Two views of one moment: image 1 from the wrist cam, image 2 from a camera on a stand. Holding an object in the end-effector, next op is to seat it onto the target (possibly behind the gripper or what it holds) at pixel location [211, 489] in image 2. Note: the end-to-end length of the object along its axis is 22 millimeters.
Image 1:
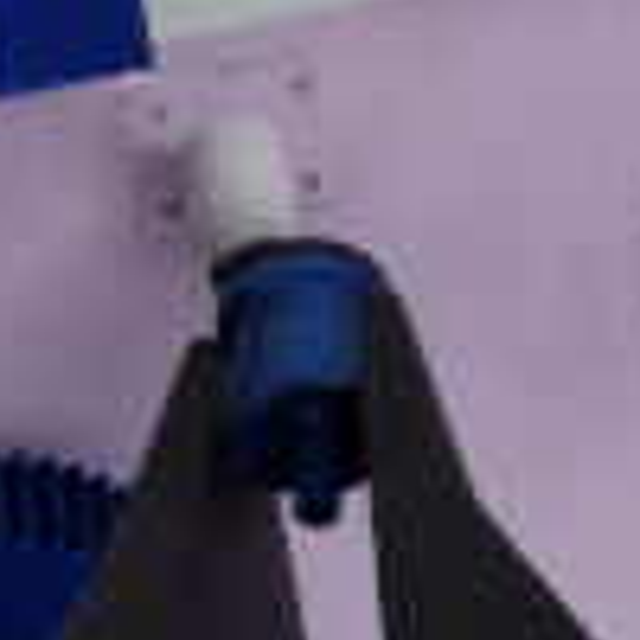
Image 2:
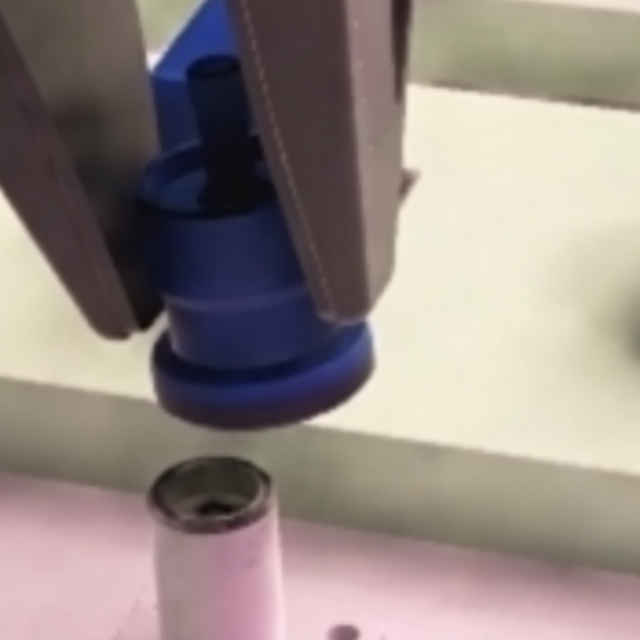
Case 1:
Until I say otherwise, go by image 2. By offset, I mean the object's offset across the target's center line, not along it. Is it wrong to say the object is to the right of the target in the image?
No
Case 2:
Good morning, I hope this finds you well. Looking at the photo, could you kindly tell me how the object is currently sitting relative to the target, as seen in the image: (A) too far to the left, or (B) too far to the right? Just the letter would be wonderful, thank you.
B
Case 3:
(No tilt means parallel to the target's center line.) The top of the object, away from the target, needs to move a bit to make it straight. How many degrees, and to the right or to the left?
5.1° to the right
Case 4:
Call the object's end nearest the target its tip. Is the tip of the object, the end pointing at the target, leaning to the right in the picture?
Yes
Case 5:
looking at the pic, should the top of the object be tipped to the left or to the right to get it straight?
right
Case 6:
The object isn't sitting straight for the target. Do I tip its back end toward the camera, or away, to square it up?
Toward
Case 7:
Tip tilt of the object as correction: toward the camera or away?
As correction, the tip should be tilted 7.5° away from the camera.
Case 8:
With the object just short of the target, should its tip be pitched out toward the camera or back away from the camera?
Back away from the camera
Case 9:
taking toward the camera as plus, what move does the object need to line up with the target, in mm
+2 mm
